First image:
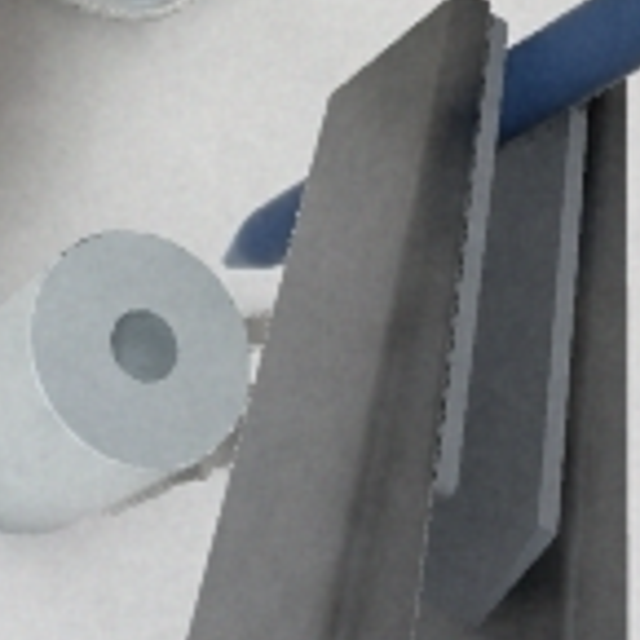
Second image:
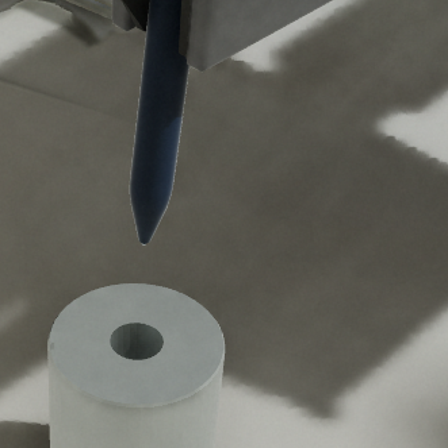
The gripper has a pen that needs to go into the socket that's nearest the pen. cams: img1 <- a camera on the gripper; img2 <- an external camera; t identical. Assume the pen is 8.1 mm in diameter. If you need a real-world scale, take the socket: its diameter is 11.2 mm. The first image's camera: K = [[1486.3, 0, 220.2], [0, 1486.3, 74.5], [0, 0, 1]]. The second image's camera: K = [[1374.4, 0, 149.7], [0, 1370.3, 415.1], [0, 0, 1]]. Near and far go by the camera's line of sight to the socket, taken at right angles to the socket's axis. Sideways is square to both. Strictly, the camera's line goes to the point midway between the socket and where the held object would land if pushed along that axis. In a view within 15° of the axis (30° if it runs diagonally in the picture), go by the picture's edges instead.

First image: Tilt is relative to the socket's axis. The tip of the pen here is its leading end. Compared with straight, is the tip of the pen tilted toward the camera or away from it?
The tip is tilted 4° away from the camera.
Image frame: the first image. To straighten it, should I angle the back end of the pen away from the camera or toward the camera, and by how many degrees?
Away from the camera, 4 degrees
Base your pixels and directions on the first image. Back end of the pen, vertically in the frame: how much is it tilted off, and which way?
2°, down
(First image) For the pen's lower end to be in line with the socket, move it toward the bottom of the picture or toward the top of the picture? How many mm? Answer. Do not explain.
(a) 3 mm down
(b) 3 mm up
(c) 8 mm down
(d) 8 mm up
a
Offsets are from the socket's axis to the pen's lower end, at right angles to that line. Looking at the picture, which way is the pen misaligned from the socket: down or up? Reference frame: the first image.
Up
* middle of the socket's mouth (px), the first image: (144, 345)
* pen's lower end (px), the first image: (224, 263)
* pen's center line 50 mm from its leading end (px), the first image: (431, 141)
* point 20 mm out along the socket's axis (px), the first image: (207, 303)
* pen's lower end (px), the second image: (143, 245)
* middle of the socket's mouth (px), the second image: (136, 341)
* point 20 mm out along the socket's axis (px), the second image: (139, 269)
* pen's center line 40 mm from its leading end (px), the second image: (166, 61)
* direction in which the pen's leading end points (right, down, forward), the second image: [-0.10, 0.72, 0.69]
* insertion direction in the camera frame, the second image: [-0.04, 0.68, 0.73]
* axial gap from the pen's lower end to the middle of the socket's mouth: 29 mm
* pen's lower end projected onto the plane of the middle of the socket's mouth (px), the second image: (138, 351)
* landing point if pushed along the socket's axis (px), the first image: (133, 327)
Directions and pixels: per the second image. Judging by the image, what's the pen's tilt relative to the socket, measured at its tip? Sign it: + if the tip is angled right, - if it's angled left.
-4°
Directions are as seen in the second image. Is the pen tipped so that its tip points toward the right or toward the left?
Its tip points toward the left.
